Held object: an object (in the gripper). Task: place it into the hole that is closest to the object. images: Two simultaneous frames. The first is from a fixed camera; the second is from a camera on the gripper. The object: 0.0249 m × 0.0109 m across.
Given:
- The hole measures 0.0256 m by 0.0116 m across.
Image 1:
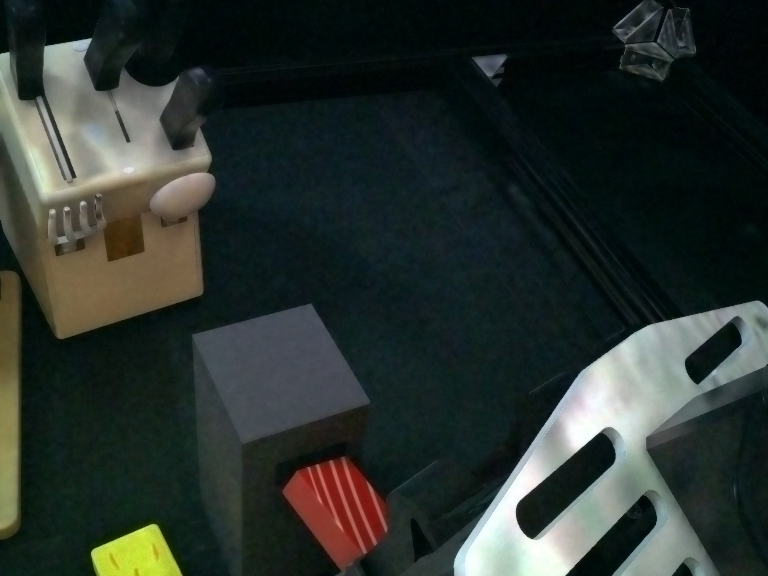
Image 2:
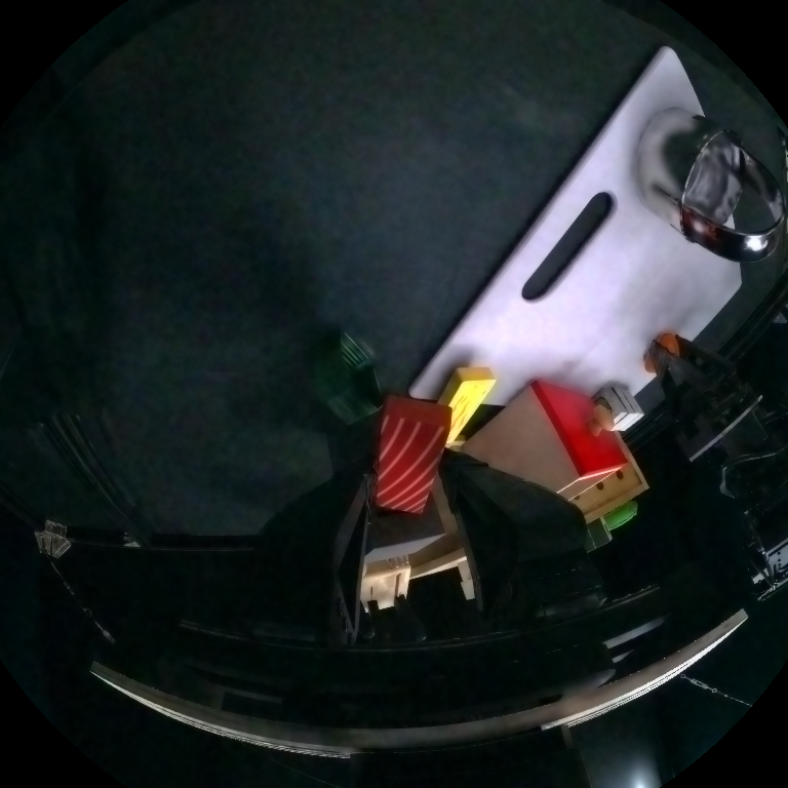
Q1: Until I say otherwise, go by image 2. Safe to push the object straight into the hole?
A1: Not yet. Tilt the object's rear end 14° right and 3° toward the bottom of the picture, pivoting on its leading end. Turn it 27° counterclockwise, as seen from its rear end. Then push it straight in.
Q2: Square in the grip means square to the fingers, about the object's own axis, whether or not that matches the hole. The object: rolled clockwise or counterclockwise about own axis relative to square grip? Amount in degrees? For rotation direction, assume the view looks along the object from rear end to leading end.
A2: clockwise, 13°
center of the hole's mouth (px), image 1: [311, 463]
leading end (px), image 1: [314, 472]
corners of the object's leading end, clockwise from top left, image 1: [295, 469], [346, 454], [331, 475], [280, 491]
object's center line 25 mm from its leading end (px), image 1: [360, 532]
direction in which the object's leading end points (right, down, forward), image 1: [-0.61, -0.66, 0.44]
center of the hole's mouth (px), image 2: [396, 504]
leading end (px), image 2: [400, 501]
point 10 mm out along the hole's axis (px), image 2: [403, 497]
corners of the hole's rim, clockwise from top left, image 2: [372, 497], [414, 491], [420, 510], [377, 517]
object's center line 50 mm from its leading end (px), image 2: [410, 450]
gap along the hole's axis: 3.8 mm
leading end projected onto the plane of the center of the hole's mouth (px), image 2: [397, 504]
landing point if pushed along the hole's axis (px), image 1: [309, 463]
